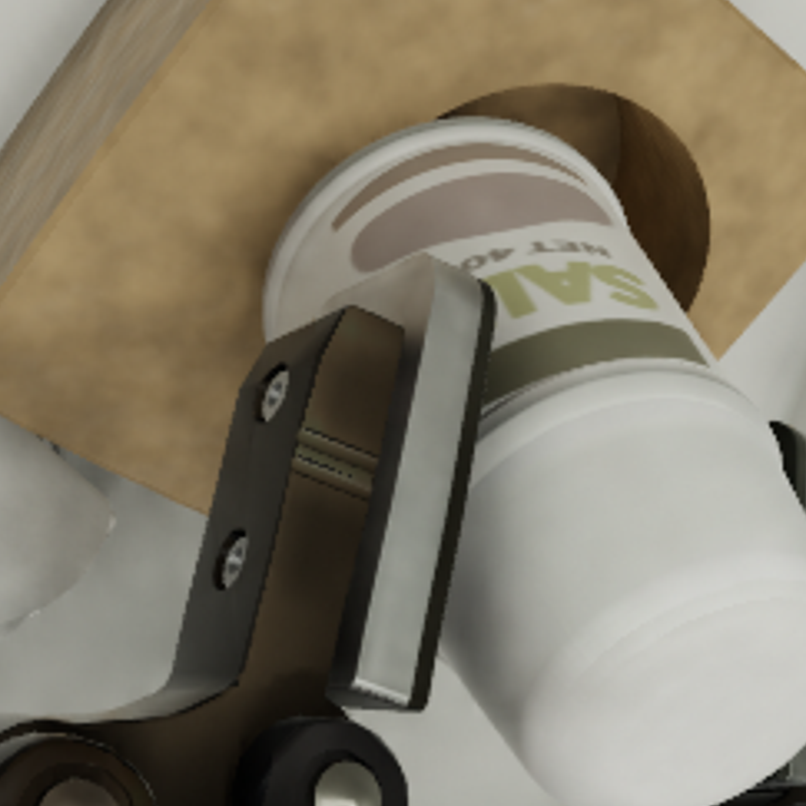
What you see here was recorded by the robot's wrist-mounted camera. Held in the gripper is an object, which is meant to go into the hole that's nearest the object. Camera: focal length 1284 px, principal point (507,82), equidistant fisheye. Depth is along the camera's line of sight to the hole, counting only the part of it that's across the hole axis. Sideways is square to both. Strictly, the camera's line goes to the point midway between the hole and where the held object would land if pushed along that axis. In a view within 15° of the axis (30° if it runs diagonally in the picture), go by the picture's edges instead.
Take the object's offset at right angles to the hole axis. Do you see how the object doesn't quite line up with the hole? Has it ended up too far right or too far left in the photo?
It's ended up too far left.
